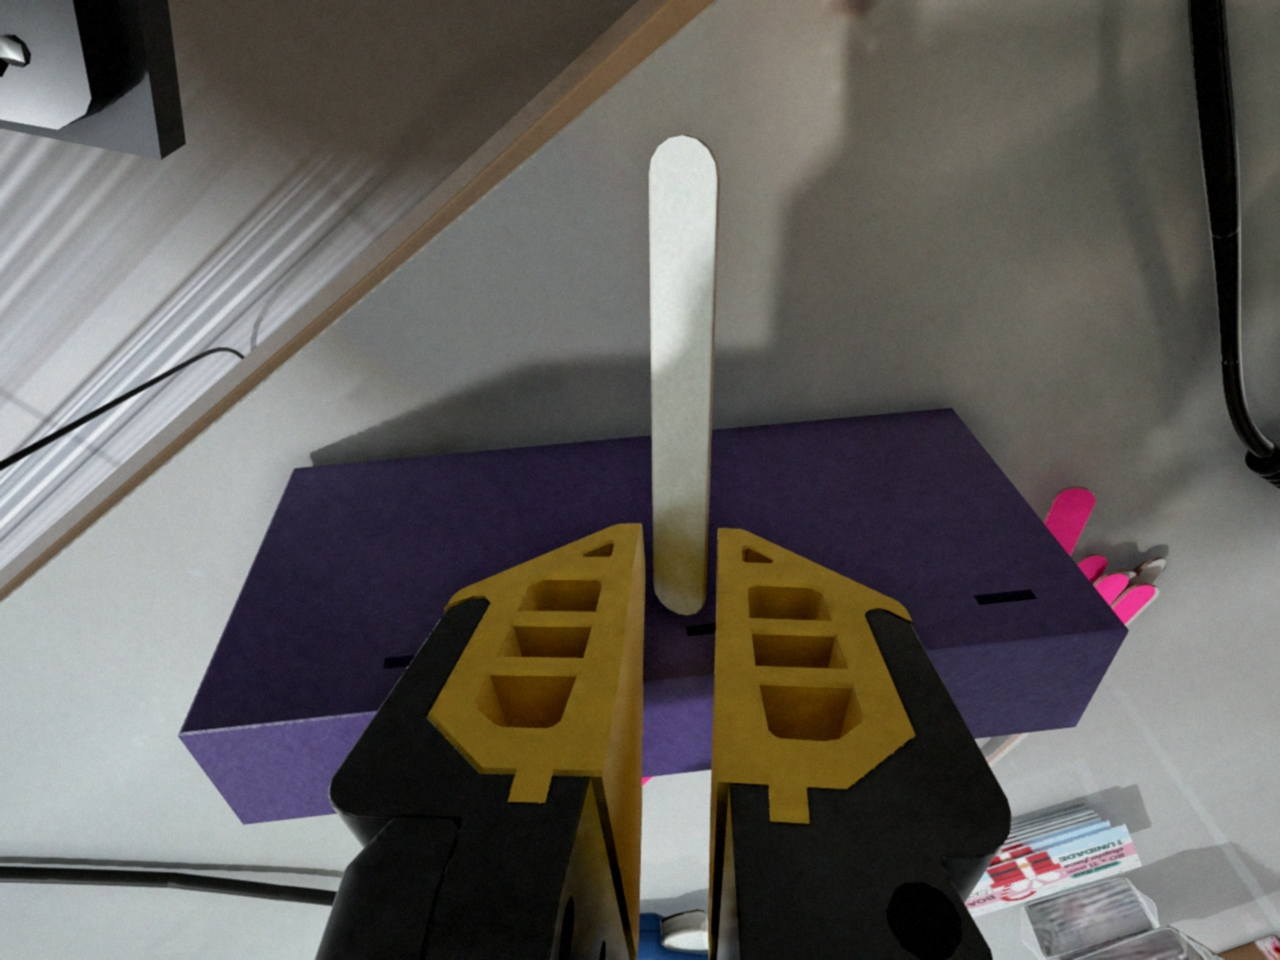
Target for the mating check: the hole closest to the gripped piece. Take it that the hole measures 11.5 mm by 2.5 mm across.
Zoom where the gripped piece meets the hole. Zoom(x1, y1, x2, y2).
zoom(550, 440, 800, 690)
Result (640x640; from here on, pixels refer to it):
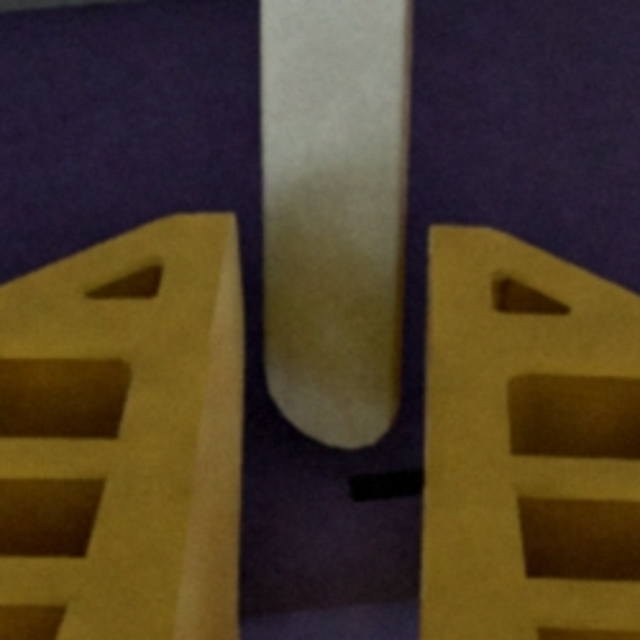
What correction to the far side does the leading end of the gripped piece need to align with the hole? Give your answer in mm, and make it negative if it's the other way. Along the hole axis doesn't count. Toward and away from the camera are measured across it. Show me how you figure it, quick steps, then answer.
Leading end at [330, 440], hole at [427, 481]
Gap along the axis ≈ 3.9 mm
Pushed straight in, it lands at [331, 475]
Its miss has a component of 2.3 px to the far side
Scale that way ≈ 10.47 px/mm
Offset = 2.3 / 10.47 = 0.2 mm
Answer: -0.2
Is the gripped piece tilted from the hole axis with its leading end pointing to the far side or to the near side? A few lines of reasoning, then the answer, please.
If it were straight, the gripped piece would be seen about 42° from end-on
It's seen about 49° from end-on
Its rear end leans 49 - 42 = 7° to the far side, so its leading end points to the near side
Answer: Near side
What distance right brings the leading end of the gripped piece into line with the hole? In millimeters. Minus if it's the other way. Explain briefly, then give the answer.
Leading end at [330, 440], hole at [427, 481]
Gap along the axis ≈ 3.9 mm
Pushed straight in, it lands at [331, 475]
Its miss has a component of 95.9 px left
Scale that way ≈ 13.57 px/mm
Offset = 95.9 / 13.57 = 7.1 mm
Answer: 7.1
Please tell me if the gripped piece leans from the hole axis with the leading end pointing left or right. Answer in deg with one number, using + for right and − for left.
-1
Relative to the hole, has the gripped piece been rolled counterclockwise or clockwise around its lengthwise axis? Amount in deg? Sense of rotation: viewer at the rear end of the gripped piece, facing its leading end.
34° clockwise
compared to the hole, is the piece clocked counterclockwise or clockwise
clockwise
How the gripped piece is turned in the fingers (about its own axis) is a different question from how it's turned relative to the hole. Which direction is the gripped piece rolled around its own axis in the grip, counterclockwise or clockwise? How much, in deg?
24° clockwise
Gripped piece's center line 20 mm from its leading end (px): [333, 211]
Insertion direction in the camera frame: [0.04, 0.78, 0.62]
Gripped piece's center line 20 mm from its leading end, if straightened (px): [328, 236]
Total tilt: 8°
